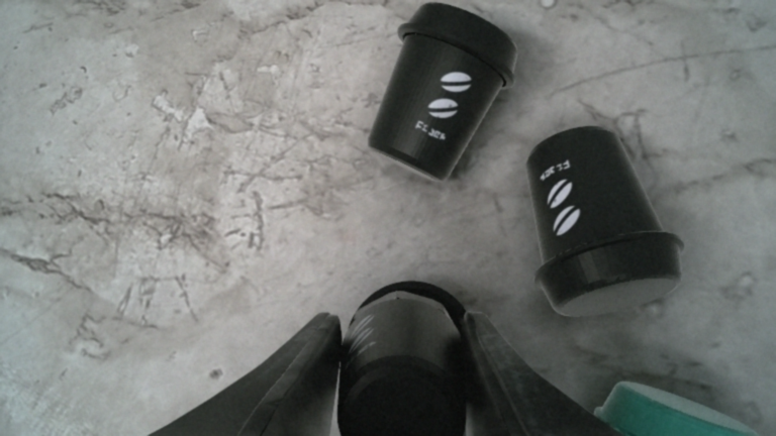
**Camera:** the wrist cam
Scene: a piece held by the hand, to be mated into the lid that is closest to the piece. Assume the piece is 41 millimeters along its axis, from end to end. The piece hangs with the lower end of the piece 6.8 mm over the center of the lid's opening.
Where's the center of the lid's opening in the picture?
[409, 347]

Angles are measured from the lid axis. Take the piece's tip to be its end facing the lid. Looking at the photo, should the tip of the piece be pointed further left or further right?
It should be pointed further right.

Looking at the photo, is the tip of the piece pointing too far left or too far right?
It's pointing too far left.

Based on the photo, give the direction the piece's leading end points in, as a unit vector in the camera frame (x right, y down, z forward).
[0.03, -0.15, 0.99]

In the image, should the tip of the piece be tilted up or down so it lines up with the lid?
down

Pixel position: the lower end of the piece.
[403, 346]

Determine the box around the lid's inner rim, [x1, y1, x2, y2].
[351, 288, 469, 410]

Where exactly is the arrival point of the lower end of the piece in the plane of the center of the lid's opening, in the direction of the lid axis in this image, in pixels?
[407, 347]

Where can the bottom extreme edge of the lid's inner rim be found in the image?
[410, 410]

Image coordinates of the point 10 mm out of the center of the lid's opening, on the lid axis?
[403, 346]

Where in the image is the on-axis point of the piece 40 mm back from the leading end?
[401, 419]
